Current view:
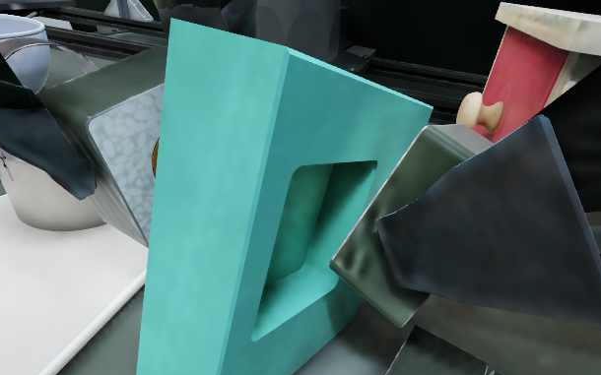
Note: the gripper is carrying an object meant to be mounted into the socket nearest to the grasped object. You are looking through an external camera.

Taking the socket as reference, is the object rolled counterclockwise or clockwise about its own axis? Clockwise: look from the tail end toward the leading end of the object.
counterclockwise
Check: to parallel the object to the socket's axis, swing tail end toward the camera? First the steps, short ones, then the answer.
Leading end at (393, 190)
10 mm back along its center line: (427, 214)
If it were straight, that would be at (432, 205)
The difference has a component of 1.1 px away from the camera
At about 0.84 px/mm, that's 1.1 / 0.84 = 1.3 mm
Its tail end leans asin(1.3 / 10) = 7° that way, so its leading end points toward the camera
Answer: yes
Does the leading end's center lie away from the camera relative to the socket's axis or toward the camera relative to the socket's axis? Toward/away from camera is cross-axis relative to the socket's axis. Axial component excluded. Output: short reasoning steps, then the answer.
Leading end at (393, 190), socket at (321, 243)
Gap along the axis ≈ 8.3 mm
Pushed straight in, it lands at (364, 178)
Its miss has a component of 11.8 px away from the camera
Scale that way ≈ 1.53 px/mm
Offset = 11.8 / 1.53 = 7.7 mm
Answer: away
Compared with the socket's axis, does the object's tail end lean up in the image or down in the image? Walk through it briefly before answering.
Leading end at (393, 190)
10 mm back along its center line: (427, 214)
If it were straight, that would be at (432, 205)
The difference has a component of 9.3 px down in the image
At about 4.32 px/mm, that's 9.3 / 4.32 = 2.2 mm
Its tail end leans asin(2.2 / 10) = 13° that way, so its leading end points up in the image
Answer: down
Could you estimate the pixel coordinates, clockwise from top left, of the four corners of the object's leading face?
(416, 121), (454, 121), (380, 228), (323, 269)
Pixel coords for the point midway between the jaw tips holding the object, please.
(419, 234)
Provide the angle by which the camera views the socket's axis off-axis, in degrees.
67°
